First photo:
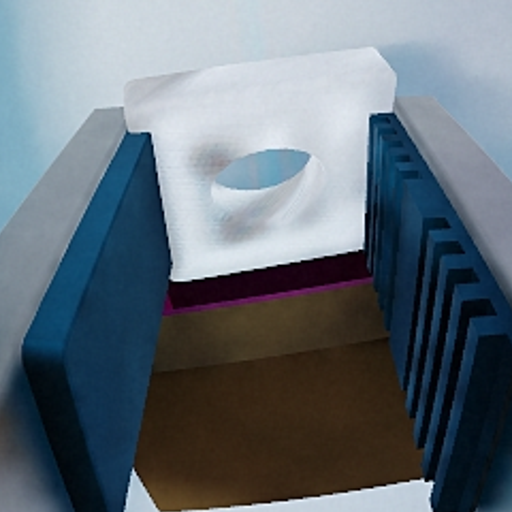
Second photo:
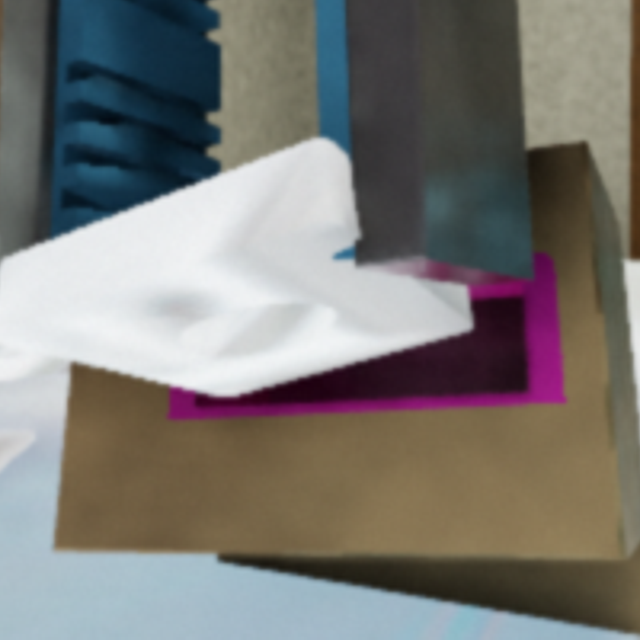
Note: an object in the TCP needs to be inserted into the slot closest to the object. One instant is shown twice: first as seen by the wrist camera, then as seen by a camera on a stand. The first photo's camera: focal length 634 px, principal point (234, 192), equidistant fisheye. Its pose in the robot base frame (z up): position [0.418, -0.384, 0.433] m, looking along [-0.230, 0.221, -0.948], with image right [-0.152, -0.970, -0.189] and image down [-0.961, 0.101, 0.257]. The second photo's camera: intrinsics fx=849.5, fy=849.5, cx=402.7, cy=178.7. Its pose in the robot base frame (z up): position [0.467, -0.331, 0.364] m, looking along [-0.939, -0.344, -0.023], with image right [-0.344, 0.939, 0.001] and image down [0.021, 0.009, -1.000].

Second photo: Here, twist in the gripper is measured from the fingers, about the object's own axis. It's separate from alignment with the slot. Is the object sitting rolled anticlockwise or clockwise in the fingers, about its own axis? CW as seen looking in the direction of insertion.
Anticlockwise
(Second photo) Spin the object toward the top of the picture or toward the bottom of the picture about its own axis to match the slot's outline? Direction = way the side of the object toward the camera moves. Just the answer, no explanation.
Down
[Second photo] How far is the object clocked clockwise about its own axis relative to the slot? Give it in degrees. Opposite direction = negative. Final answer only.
-9
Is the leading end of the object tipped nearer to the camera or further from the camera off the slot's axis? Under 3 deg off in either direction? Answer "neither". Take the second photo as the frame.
Nearer
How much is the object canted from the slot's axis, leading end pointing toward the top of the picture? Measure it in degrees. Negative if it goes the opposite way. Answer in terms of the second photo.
-4
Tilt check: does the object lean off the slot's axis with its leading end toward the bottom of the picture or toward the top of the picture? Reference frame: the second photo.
Down
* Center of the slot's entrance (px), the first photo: (272, 265)
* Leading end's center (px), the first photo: (267, 252)
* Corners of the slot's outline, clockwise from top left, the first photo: (155, 259), (386, 220), (404, 271), (147, 313)
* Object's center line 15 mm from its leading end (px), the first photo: (264, 170)
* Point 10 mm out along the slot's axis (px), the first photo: (259, 211)
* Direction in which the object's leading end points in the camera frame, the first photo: [0.06, 0.78, 0.62]
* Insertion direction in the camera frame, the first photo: [0.20, 0.83, 0.51]
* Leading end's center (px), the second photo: (341, 332)
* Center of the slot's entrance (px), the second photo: (351, 339)
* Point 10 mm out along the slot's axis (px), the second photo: (311, 327)
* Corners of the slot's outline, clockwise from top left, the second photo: (200, 293), (521, 264), (529, 392), (194, 408)
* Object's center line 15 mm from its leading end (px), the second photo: (254, 292)
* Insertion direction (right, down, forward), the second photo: [0.33, 0.29, 0.90]
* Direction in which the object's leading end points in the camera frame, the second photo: [0.46, 0.38, 0.80]
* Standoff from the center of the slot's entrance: 3.0 mm
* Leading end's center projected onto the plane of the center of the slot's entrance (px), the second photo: (352, 335)
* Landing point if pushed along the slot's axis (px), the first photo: (271, 267)
